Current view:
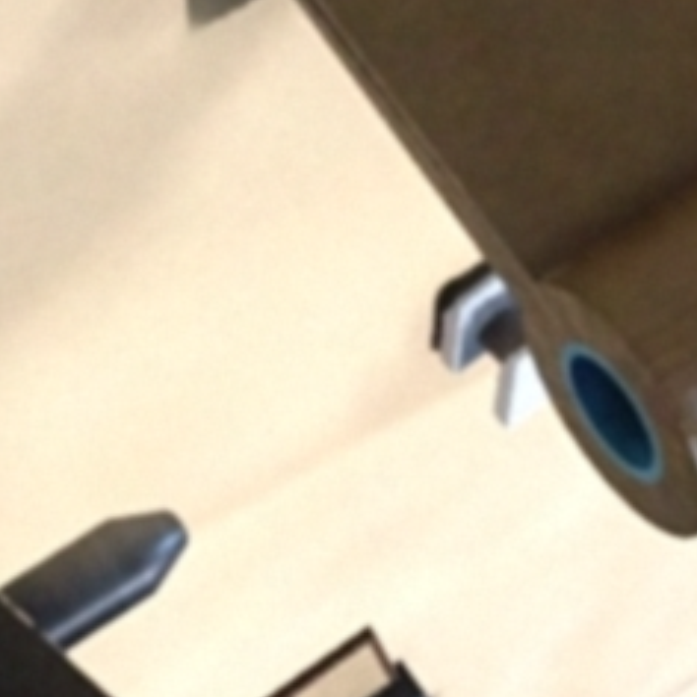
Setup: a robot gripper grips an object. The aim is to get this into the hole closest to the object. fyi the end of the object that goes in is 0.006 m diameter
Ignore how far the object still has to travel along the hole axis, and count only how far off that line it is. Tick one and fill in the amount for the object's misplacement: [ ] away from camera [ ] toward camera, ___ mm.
Toward camera, 5.7 mm
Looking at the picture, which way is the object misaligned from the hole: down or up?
Up
